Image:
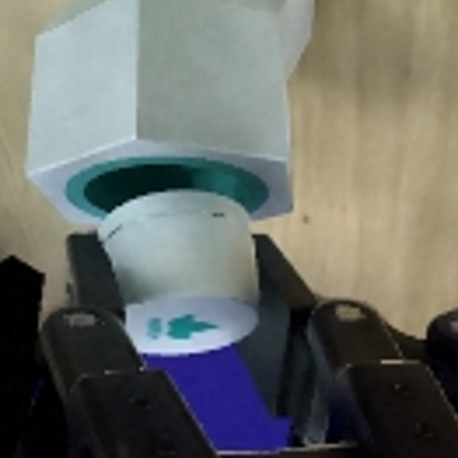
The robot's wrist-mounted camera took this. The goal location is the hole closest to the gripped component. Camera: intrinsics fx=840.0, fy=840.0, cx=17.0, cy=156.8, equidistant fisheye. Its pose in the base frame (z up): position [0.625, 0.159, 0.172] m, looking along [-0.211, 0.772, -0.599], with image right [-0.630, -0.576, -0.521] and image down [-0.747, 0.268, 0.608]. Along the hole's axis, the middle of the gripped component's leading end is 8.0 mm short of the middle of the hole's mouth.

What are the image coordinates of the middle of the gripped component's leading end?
(174, 229)
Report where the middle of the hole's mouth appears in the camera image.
(166, 195)
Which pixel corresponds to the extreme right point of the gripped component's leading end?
(250, 224)
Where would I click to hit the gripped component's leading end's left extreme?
(98, 234)
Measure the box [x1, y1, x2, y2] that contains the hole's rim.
[83, 164, 249, 222]
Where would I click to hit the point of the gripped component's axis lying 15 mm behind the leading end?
(180, 299)
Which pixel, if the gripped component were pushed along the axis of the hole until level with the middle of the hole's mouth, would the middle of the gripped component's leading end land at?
(175, 190)
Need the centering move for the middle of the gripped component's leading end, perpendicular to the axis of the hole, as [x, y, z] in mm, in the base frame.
[-0.7, 3.3, -0.4]
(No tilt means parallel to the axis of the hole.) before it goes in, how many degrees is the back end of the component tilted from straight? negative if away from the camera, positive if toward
+10.6°
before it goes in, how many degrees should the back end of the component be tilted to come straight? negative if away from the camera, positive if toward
-10.6°
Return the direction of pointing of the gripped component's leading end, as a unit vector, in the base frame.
[0.50, 0.19, -0.85]
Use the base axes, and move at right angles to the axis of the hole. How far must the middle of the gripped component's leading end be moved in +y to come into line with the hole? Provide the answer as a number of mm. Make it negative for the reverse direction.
3
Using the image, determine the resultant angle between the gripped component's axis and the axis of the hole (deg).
11.8 degrees
